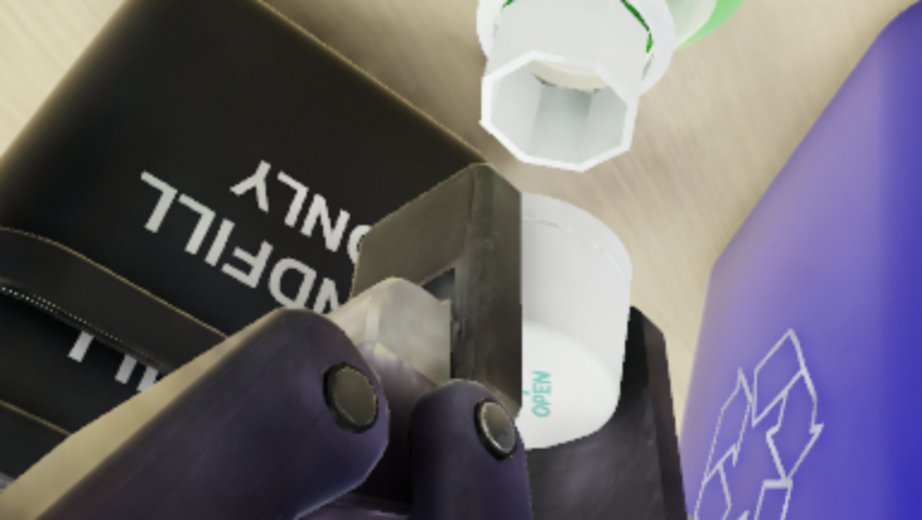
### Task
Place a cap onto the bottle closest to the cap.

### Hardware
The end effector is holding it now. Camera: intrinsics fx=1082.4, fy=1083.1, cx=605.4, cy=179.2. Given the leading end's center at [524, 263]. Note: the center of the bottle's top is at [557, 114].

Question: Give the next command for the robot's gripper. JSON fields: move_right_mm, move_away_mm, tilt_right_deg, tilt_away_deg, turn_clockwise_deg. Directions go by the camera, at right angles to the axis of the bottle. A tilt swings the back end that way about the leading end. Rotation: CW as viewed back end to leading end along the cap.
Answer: {"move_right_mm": 0.0, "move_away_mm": -5.2, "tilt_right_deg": -1, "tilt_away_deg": 1, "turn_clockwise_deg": 0}
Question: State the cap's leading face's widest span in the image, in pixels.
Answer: 216 px
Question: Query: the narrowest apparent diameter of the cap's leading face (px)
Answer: 134 px
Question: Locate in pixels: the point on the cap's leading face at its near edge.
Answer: [540, 192]
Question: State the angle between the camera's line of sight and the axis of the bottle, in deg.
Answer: 44°
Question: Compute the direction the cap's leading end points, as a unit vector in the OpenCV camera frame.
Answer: [0.10, -0.72, 0.69]
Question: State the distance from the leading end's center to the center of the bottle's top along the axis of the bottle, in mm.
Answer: 24.9 mm
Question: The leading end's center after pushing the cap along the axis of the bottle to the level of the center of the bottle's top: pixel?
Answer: [552, 137]
